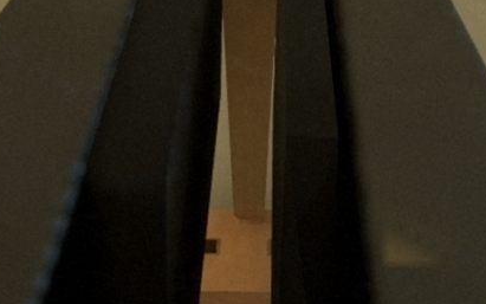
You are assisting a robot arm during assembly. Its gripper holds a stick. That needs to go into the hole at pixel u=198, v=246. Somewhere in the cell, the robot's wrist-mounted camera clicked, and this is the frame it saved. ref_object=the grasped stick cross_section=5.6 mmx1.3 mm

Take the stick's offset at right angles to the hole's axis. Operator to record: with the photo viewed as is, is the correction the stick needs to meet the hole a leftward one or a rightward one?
Leftward

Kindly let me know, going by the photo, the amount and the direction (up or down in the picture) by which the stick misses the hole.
Up, 4.8 mm

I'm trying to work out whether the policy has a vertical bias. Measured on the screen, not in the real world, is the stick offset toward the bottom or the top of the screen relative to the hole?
Top
